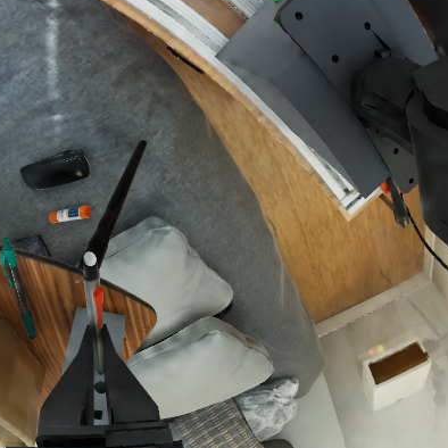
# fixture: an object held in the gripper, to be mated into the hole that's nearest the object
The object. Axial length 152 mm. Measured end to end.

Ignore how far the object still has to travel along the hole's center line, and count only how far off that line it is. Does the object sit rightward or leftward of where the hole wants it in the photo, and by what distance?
Leftward, 2.8 mm
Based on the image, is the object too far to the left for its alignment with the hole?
Yes
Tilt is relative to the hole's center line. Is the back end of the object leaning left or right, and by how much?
Left, 7°
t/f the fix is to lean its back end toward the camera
false
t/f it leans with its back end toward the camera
true
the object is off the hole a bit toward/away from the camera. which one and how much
away, 8.1 mm
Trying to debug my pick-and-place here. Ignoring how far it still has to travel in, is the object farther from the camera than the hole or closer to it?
Farther
